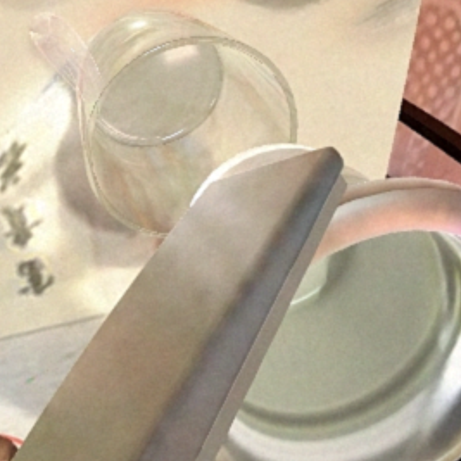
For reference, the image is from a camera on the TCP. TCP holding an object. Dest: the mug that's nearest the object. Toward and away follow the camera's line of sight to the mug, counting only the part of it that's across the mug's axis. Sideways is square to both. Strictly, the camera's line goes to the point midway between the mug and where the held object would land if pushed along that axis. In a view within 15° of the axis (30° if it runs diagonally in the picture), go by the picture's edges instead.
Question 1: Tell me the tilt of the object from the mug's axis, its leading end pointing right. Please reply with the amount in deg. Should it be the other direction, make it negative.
1

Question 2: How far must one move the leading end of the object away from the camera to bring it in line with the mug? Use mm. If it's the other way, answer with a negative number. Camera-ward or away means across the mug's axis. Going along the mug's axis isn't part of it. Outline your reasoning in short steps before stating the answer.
Leading end at [275, 232], mug at [196, 146]
Gap along the axis ≈ 36.1 mm
Pushed straight in, it lands at [234, 177]
Its miss has a component of 46.8 px away from the camera
Scale that way ≈ 2.49 px/mm
Offset = 46.8 / 2.49 = 18.8 mm
Answer: -18.8

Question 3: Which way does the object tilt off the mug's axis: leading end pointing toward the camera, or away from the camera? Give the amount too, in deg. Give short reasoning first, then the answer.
If it were straight, the object would be seen about 42° from end-on
It's seen about 28° from end-on
Its tail end leans 42 - 28 = 14° toward the camera, so its leading end points away from the camera
Answer: Away, 14°

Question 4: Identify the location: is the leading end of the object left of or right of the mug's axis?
Right
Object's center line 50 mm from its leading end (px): [339, 326]
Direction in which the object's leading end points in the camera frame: [-0.31, -0.50, 0.81]
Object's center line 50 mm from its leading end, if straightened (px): [362, 353]
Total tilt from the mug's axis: 14°
